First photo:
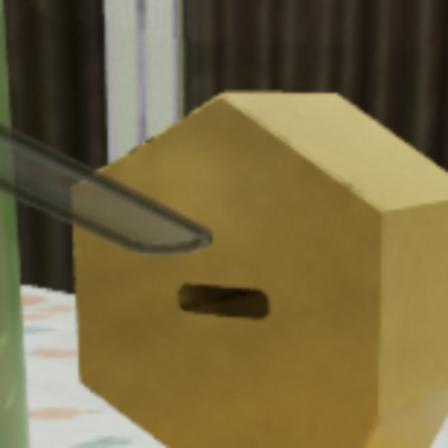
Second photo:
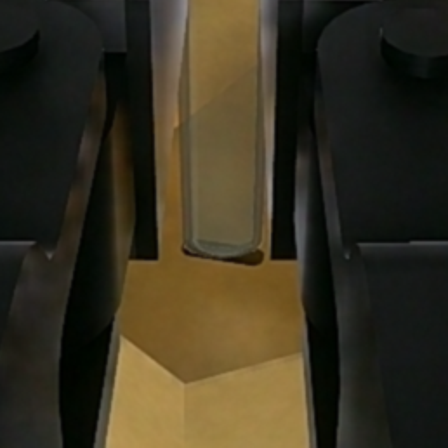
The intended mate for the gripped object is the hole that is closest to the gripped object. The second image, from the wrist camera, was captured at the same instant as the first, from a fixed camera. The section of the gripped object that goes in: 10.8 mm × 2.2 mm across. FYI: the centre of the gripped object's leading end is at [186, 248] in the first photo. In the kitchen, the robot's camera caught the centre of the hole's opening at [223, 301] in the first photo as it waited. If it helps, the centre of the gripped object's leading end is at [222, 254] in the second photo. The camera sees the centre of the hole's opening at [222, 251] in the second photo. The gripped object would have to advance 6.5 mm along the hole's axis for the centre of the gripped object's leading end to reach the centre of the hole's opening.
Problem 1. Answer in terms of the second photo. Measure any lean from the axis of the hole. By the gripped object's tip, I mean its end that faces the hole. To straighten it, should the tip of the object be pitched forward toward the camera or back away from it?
The tip should be pitched forward toward the camera.

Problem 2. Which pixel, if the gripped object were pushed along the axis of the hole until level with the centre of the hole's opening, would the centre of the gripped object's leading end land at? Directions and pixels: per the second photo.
[222, 287]

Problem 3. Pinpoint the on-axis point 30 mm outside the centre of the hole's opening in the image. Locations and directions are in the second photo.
[226, 88]

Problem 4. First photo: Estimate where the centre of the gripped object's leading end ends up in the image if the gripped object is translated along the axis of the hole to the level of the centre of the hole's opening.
[212, 243]

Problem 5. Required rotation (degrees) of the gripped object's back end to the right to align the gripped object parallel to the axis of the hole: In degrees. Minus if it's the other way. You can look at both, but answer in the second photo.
1

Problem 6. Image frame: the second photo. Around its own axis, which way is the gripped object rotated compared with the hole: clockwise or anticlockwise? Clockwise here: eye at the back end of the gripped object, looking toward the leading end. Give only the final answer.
Anticlockwise

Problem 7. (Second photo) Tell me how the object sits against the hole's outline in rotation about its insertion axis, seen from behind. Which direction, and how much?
Counterclockwise, 13 degrees

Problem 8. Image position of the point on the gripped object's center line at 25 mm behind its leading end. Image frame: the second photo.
[223, 159]

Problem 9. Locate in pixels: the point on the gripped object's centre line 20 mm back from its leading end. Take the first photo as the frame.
[89, 204]

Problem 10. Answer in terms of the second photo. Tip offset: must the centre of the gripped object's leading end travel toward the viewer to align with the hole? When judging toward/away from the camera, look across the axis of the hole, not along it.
No

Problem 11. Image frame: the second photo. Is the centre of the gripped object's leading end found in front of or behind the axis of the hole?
In front

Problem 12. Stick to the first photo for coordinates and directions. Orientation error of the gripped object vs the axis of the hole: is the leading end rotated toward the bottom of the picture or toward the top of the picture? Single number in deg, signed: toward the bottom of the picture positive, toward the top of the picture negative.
18

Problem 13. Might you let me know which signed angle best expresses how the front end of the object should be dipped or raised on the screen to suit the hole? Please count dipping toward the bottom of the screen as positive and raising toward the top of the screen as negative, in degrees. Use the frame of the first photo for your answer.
-18°
